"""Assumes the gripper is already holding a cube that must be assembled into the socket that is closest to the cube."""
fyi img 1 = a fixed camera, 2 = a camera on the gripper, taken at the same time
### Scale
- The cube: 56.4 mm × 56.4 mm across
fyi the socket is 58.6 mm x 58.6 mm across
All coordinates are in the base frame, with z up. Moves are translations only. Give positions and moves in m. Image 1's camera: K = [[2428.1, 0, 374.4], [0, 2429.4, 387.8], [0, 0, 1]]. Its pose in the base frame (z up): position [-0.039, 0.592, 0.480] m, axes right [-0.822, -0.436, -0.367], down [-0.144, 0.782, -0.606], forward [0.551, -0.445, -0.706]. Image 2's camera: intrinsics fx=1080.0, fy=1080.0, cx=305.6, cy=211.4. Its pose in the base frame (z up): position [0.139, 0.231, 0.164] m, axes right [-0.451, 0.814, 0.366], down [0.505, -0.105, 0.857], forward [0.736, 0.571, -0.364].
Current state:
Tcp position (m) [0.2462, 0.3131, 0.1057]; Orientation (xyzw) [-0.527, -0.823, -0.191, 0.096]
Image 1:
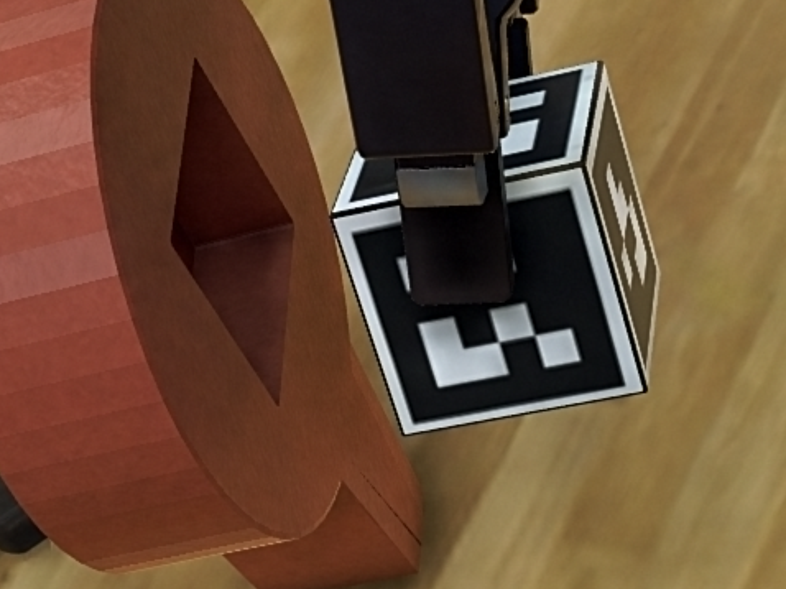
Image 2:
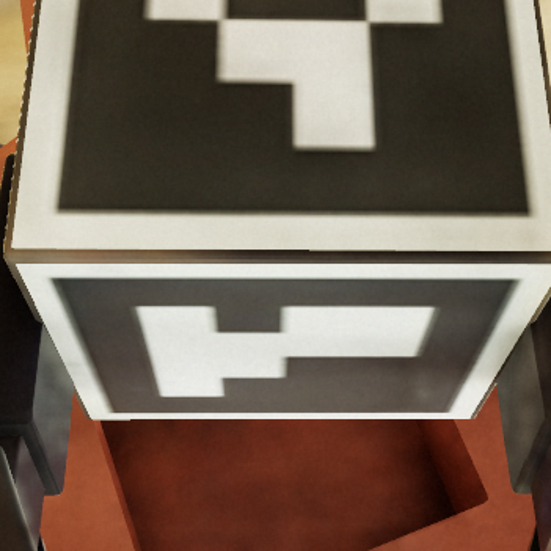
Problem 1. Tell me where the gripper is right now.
[0.2462, 0.3131, 0.1057]
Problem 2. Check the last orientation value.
[-0.527, -0.823, -0.191, 0.096]
